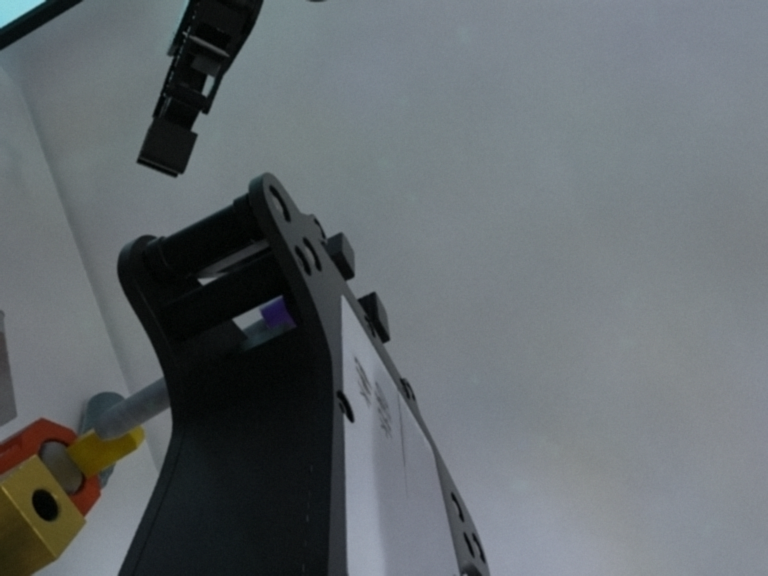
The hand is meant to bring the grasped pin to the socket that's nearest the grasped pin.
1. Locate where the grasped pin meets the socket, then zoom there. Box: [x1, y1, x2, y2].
[0, 316, 260, 576]
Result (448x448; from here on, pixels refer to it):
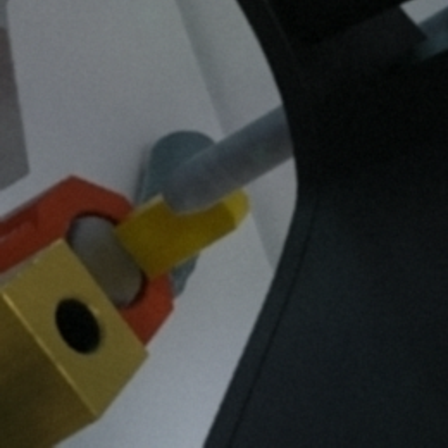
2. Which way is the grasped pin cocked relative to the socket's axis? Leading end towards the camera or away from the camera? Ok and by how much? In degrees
7° towards
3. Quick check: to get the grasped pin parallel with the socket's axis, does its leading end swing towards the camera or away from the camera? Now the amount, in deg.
7° away
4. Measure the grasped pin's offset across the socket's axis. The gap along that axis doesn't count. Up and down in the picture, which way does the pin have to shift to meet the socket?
Down
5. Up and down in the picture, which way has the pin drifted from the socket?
Up
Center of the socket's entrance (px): [80, 324]
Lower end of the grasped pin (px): [170, 200]
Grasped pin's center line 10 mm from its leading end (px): [229, 165]
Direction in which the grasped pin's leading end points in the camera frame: [-0.85, 0.51, -0.13]
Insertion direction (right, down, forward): [-0.85, 0.52, 0.00]
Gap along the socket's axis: 21.6 mm
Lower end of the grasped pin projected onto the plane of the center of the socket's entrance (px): [48, 274]
